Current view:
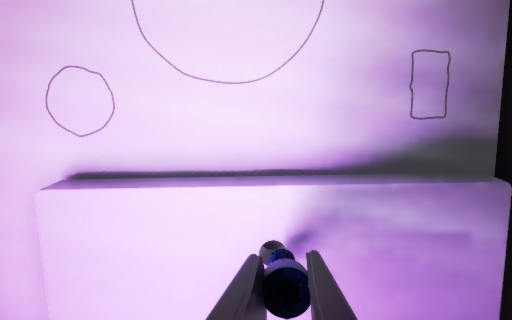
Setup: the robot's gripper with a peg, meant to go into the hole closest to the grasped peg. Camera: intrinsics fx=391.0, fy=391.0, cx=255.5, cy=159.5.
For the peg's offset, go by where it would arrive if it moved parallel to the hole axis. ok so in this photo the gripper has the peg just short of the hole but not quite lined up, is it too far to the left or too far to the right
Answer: too far to the right
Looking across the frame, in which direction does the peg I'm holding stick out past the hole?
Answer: To the right.
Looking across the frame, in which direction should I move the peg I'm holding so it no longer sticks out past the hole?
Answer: To the left.
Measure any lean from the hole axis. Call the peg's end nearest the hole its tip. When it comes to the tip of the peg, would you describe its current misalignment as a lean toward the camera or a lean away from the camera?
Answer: Away
